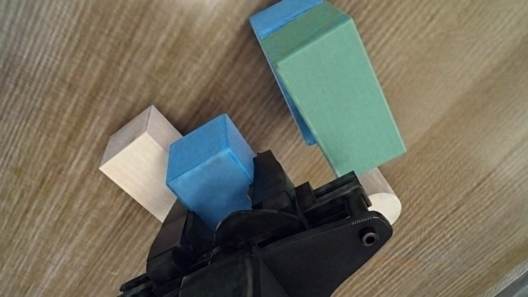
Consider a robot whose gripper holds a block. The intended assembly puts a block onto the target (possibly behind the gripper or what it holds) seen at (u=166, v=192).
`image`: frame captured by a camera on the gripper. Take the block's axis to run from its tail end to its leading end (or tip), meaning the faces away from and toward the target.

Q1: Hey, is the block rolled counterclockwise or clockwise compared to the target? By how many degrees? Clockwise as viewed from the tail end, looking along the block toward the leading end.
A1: 5° clockwise

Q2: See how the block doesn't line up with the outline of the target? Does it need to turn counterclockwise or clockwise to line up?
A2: counterclockwise
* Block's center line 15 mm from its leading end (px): (235, 195)
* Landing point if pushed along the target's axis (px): (233, 171)

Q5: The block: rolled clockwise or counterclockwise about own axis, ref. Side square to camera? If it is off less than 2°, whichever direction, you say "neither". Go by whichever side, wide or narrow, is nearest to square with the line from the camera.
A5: Counterclockwise
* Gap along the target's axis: 3.0 mm
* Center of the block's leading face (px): (233, 175)
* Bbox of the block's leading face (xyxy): [168, 111, 290, 227]

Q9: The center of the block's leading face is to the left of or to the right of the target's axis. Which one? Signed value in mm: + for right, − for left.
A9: 31.6

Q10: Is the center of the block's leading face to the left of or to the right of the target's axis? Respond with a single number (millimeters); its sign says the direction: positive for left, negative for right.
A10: -31.6

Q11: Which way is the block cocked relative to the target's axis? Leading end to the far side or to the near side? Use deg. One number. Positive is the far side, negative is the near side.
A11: -2

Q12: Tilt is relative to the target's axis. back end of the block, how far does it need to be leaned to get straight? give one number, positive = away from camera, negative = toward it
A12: -2°

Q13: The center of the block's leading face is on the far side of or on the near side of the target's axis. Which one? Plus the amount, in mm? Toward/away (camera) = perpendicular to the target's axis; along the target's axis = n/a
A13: 11.7 mm to the near side

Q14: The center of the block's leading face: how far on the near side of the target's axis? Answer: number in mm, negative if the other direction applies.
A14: 11.7
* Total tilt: 2°
